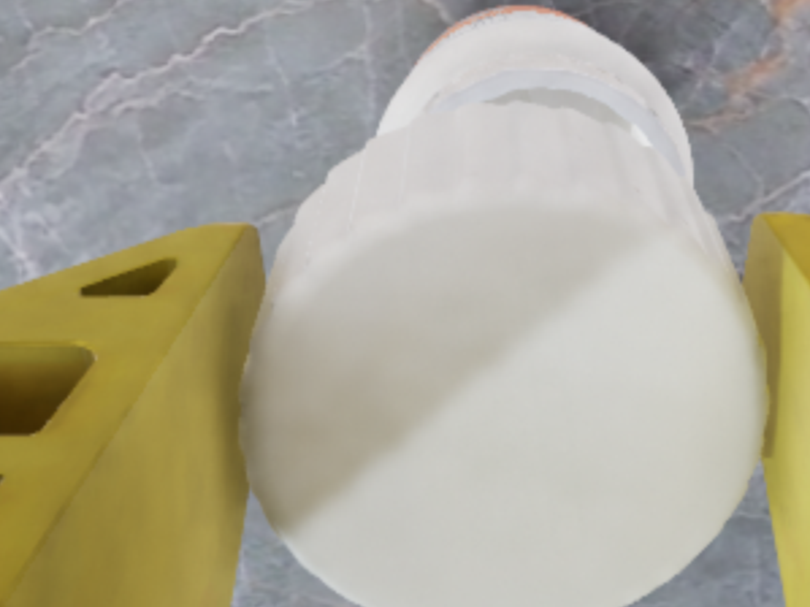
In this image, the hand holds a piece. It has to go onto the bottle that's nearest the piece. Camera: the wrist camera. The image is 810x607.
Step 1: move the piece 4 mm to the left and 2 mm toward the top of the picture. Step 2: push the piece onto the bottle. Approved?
Not yet. That move goes the wrong way. Tilt the piece's tail end 15° toward the top of the picture, pivoting on its leading end. Shift the piece 4 mm to the right and 2 mm toward the top of the picture. Then guide it straight on.

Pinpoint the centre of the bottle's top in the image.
[540, 223]

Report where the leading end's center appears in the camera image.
[503, 317]

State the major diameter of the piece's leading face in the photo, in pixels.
466

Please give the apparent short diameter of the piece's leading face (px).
407

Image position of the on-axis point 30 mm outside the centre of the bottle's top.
[554, 306]

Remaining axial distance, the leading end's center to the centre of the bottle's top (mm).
Unclear when looking along the axis: about 18 to 31 mm. A side view would help.

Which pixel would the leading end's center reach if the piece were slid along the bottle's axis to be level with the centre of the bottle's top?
[502, 243]
